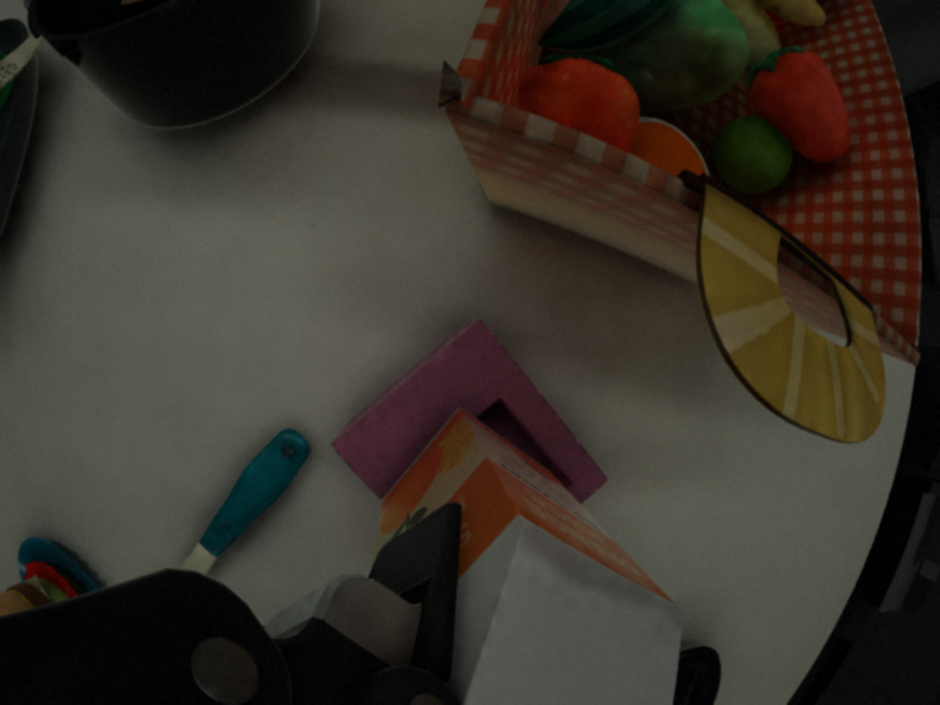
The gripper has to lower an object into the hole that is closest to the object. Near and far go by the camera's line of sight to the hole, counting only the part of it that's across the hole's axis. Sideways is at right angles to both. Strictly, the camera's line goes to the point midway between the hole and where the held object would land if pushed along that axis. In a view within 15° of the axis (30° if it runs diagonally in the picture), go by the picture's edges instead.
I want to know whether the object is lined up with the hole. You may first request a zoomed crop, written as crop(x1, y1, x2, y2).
crop(250, 265, 690, 705)
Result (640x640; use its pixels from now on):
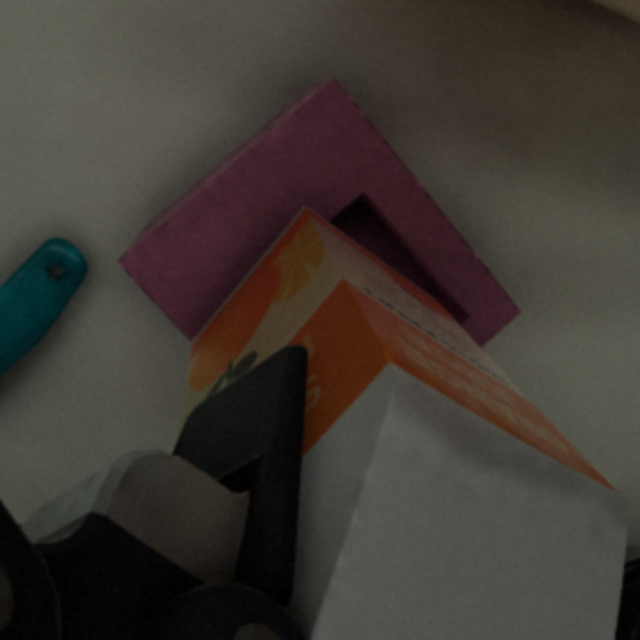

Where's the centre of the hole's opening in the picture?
(348, 316)

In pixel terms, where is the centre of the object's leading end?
(316, 322)

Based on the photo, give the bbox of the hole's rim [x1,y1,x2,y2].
[217, 188, 470, 428]

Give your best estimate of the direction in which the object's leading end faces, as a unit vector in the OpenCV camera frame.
[-0.14, -0.07, 0.99]

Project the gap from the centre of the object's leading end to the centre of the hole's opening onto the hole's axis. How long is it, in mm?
1.1 mm

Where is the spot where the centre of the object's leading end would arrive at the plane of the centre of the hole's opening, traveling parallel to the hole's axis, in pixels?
(315, 320)

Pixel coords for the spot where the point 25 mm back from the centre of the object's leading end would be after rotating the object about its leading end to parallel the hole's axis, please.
(333, 371)

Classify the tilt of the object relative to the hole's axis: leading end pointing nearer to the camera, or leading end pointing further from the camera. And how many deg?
Nearer, 2 deg

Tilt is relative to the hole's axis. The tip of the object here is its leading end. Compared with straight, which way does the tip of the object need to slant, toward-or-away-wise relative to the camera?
Away from the camera

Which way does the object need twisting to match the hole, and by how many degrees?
Clockwise, 12°

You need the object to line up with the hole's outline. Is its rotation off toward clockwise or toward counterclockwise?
It's off toward counterclockwise.

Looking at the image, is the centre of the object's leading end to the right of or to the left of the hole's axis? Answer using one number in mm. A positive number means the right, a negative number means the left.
-7.0

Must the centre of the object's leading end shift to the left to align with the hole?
No

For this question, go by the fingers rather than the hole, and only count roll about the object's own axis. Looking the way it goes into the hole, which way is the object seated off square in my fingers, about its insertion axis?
Counterclockwise

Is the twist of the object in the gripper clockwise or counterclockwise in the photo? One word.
counterclockwise
